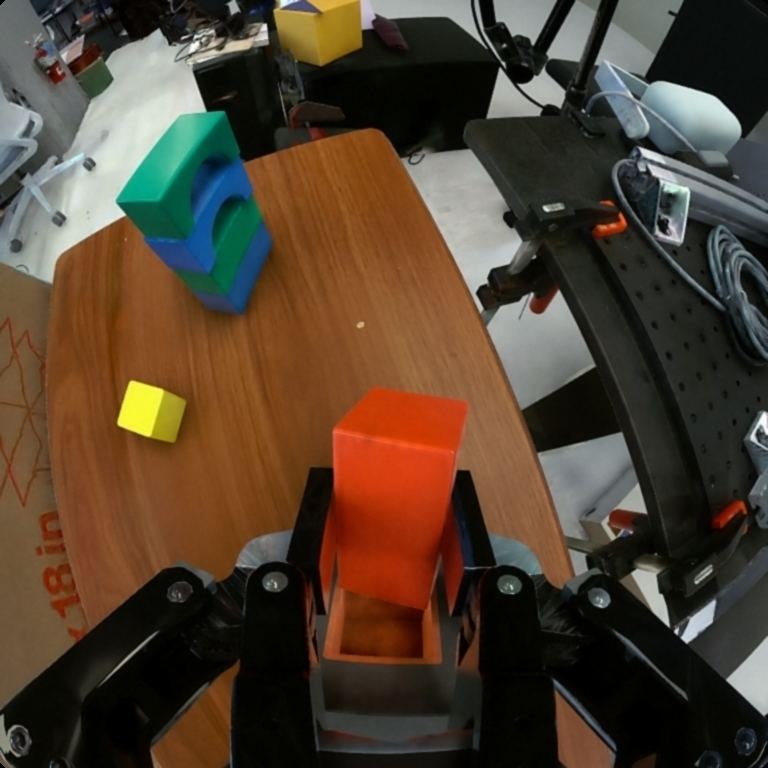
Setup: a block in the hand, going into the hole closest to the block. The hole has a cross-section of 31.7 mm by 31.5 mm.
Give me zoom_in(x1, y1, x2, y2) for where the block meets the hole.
zoom_in(210, 370, 570, 730)
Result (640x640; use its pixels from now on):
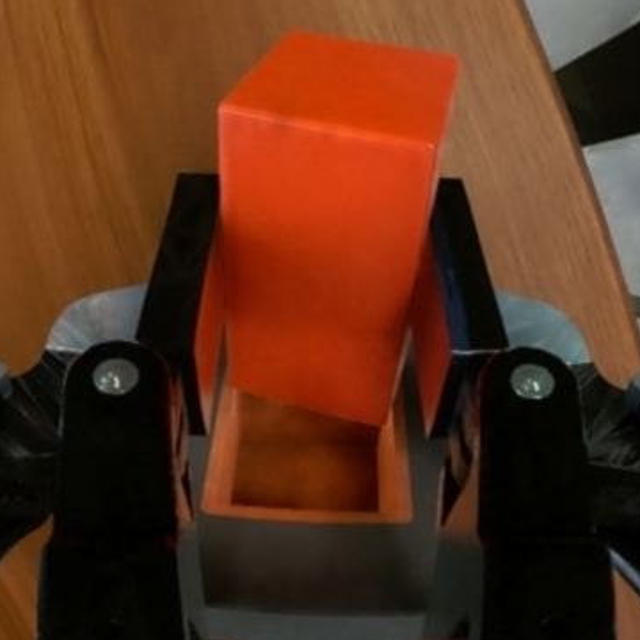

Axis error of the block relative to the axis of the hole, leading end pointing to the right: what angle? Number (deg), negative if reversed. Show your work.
Leading end at (327, 354)
50 mm back along its center line: (346, 135)
If it were straight, that would be at (347, 132)
The difference has a component of 0.8 px to the left
At about 6.62 px/mm, that's 0.8 / 6.62 = 0.1 mm
Its back end leans asin(0.1 / 50) = 0° that way
Answer: 0

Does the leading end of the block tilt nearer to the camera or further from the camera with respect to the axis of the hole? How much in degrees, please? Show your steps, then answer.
Leading end at (327, 354)
50 mm back along its center line: (346, 135)
If it were straight, that would be at (347, 132)
The difference has a component of 3.7 px nearer to the camera
At about 3.21 px/mm, that's 3.7 / 3.21 = 1.2 mm
Its back end leans asin(1.2 / 50) = 1° that way, so its leading end points further from the camera
Answer: 1° further

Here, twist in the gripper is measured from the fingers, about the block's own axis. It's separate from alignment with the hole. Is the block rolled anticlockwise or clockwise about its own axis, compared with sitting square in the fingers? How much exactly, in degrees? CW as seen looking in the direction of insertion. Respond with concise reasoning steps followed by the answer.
Across its leading end, its midline runs from (256, 335) to (401, 371)
Square in the fingers, that would run from (251, 351) to (403, 354)
So it's rolled about 18° clockwise
Answer: 18° clockwise

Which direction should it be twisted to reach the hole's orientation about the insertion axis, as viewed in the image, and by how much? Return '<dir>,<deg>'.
counterclockwise,15

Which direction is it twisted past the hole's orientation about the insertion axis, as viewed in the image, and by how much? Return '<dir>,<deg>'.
clockwise,15

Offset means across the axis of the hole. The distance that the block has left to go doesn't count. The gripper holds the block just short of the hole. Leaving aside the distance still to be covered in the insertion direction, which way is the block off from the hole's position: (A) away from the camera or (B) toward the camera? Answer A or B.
A

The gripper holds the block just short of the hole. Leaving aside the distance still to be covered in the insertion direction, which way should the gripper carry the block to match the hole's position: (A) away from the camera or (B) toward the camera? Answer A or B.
B

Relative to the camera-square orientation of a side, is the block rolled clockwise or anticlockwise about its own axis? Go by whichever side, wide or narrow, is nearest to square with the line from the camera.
Clockwise
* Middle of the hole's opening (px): (310, 440)
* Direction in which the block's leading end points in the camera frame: [-0.04, 0.93, 0.36]

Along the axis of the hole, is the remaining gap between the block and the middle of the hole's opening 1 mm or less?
No
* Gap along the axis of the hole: 10.4 mm
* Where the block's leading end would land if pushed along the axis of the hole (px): (324, 386)
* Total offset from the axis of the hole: 14.1 mm
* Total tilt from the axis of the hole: 1°
